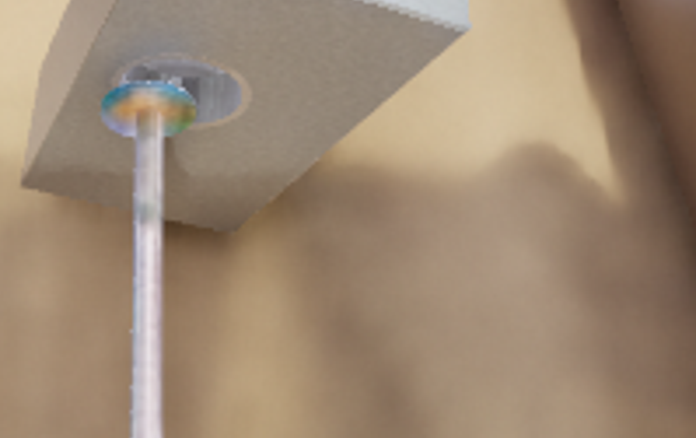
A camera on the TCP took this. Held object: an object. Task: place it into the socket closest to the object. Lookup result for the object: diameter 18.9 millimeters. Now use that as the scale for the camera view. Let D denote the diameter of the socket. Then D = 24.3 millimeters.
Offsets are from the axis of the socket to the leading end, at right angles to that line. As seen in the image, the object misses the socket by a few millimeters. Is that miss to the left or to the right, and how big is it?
To the left, 6.1 mm
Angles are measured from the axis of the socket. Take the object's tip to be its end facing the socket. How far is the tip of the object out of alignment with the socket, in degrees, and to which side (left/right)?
5 degrees, left
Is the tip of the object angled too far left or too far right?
Too far left
